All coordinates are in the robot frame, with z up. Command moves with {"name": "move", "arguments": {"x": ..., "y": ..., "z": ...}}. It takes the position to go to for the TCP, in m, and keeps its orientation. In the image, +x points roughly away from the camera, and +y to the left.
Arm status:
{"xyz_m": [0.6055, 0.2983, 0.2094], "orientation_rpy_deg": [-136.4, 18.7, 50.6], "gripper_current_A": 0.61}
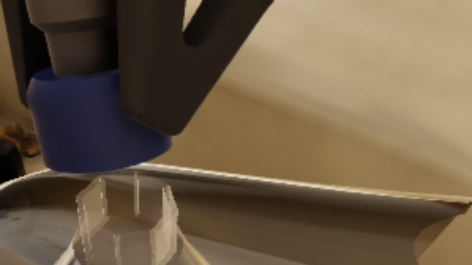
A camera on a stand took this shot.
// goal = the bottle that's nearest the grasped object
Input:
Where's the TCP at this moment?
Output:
[0.6055, 0.2983, 0.2094]
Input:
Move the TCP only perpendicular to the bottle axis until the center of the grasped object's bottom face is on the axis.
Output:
{"name": "move", "arguments": {"x": 0.5982, "y": 0.2952, "z": 0.2094}}
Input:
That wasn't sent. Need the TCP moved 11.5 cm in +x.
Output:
{"name": "move", "arguments": {"x": 0.7205, "y": 0.2983, "z": 0.2094}}
